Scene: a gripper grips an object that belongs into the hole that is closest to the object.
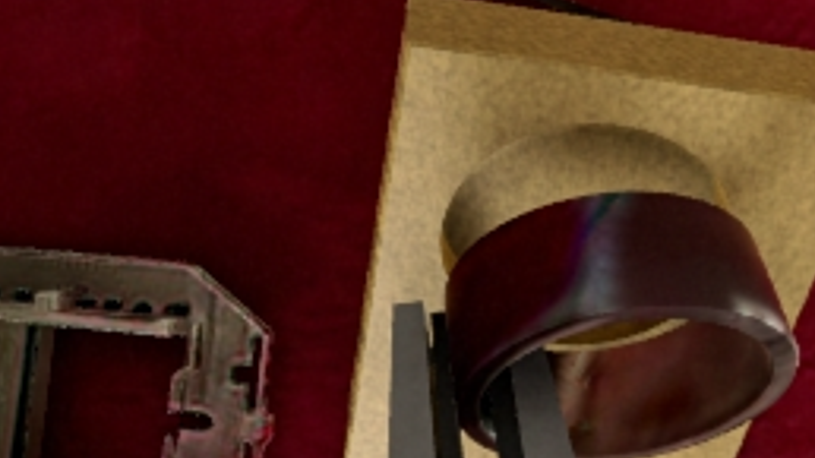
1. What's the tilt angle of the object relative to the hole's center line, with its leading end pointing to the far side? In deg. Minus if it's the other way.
-17

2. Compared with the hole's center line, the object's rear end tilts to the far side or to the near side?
Far side

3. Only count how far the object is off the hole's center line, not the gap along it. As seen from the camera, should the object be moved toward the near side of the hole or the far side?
far

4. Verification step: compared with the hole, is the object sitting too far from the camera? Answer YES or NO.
NO

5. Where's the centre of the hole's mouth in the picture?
(586, 242)

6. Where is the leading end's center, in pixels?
(601, 286)

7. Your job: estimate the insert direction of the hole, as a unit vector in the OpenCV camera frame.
[-0.06, -0.52, 0.85]

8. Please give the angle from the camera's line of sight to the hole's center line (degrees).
37

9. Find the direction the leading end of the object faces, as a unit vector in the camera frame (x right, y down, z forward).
[-0.12, -0.74, 0.66]

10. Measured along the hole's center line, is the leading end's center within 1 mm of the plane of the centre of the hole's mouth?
No

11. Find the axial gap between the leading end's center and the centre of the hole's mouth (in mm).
16.7
